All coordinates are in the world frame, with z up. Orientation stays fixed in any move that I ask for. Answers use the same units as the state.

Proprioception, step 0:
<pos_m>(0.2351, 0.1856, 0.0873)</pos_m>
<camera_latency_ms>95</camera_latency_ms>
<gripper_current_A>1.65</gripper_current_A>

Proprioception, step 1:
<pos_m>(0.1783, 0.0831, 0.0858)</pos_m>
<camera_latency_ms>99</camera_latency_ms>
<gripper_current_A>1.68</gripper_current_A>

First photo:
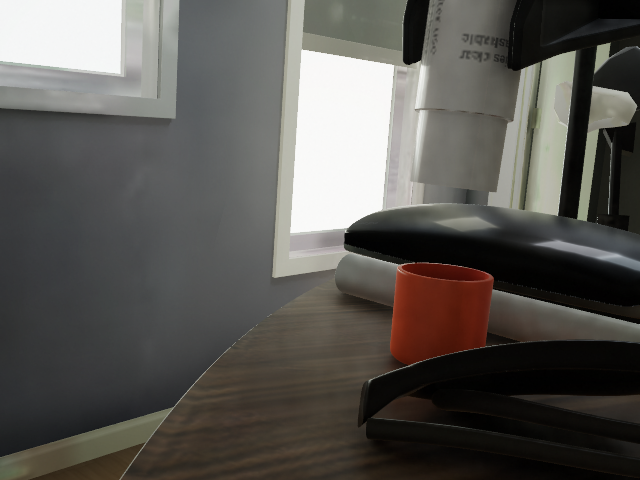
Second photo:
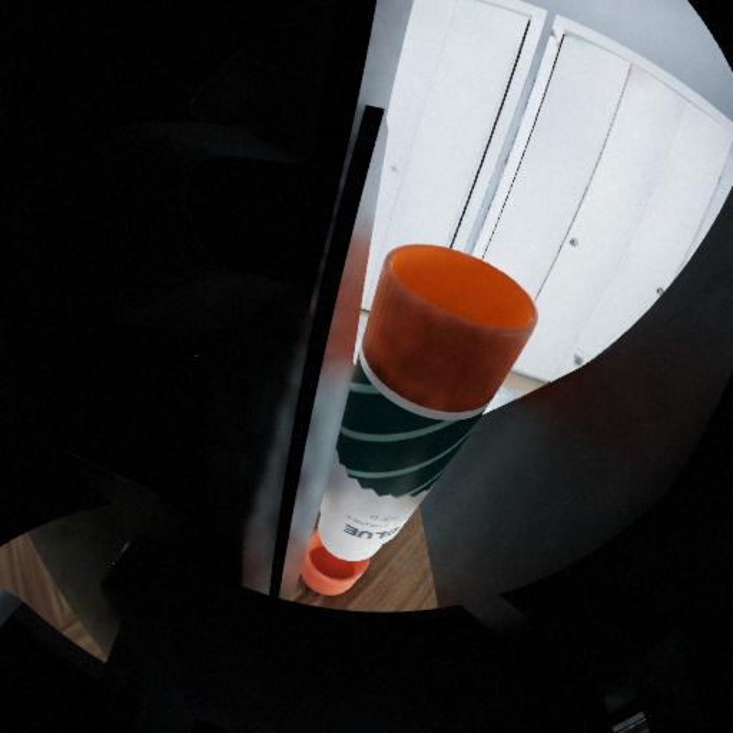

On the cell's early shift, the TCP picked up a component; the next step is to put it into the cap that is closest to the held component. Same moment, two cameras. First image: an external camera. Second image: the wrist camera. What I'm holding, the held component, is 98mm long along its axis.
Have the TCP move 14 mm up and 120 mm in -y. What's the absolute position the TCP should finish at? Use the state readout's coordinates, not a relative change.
(0.1783, -0.0369, 0.0998)

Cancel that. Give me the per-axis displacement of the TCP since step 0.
(-0.0568, -0.1025, -0.0015)
